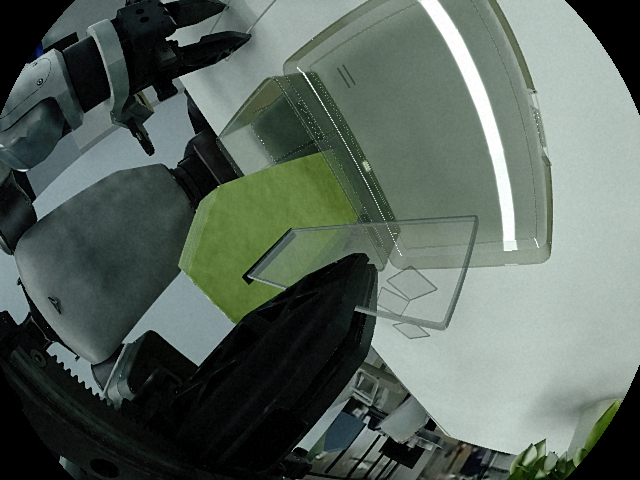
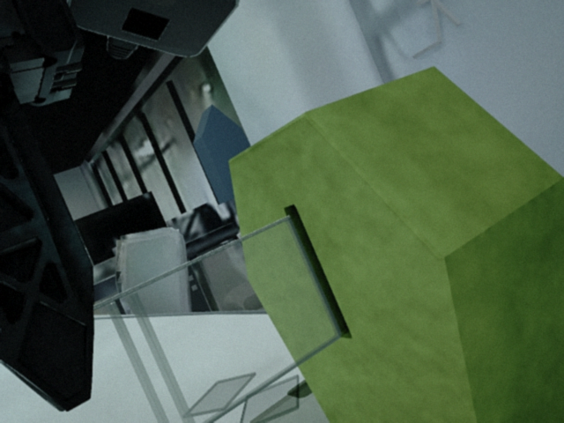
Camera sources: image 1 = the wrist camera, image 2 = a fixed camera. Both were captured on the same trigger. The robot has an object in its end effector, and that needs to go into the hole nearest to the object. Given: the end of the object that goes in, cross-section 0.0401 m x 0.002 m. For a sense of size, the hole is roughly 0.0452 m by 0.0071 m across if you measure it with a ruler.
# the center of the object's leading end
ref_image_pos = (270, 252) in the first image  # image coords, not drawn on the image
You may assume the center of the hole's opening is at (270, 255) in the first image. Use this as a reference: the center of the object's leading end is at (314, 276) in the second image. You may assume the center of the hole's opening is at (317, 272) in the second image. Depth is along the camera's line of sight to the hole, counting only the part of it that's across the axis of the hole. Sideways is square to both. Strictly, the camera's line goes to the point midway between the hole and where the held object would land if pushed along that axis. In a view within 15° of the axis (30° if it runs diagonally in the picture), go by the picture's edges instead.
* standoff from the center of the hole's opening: 3.0 mm
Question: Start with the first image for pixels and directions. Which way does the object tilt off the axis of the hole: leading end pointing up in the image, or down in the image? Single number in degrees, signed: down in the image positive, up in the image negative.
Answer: 0
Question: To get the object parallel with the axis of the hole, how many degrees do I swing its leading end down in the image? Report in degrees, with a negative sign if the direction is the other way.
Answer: 0
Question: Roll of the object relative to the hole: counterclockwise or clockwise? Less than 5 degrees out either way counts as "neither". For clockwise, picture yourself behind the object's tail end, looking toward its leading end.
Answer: neither
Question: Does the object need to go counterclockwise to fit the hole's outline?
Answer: No
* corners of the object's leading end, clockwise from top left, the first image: (290, 228), (292, 231), (249, 277), (246, 275)
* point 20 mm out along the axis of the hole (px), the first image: (288, 256)
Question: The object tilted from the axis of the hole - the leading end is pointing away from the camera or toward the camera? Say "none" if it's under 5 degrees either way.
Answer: none
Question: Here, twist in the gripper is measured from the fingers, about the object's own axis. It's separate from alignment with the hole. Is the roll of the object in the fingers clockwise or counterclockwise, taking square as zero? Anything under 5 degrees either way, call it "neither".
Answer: neither
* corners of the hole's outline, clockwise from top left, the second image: (283, 208), (294, 204), (353, 338), (339, 337)
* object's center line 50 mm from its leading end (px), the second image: (167, 358)
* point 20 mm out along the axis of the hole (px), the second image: (266, 301)
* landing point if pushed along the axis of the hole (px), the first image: (268, 252)
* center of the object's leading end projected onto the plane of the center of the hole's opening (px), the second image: (322, 271)
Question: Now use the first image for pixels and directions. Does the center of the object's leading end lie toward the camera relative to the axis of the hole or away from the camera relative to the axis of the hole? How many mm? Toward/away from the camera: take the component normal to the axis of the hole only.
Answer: toward, 1.8 mm
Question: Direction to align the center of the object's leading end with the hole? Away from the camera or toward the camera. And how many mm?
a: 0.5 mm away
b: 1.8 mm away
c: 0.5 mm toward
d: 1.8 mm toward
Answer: b
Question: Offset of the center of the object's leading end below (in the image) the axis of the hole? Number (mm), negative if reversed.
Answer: -1.7
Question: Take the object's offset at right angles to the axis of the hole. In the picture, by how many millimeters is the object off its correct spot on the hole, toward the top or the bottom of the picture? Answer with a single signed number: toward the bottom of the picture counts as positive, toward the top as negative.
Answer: -1.7 mm
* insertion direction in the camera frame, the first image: [-0.64, 0.01, 0.77]
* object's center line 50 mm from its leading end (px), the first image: (324, 256)
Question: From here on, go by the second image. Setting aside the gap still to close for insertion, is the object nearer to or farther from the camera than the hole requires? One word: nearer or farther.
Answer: nearer
